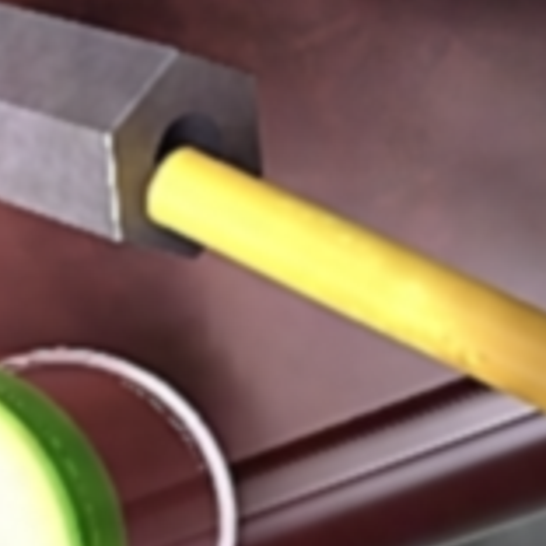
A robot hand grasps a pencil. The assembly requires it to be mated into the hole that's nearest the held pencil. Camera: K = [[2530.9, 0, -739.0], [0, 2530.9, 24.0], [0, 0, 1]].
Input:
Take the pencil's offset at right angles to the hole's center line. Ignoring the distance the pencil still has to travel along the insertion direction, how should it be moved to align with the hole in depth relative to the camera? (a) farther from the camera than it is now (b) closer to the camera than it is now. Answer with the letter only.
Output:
a
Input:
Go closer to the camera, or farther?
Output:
Farther.
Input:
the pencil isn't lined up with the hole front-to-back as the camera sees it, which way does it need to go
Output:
back, away from the camera
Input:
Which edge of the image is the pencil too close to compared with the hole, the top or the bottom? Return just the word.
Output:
bottom
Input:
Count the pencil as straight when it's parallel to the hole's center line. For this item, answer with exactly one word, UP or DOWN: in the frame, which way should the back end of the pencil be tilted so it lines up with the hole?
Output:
UP
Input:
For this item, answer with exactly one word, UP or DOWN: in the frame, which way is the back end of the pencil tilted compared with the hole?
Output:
DOWN
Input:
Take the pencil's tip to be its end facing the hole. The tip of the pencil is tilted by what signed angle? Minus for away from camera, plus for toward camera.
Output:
+12°
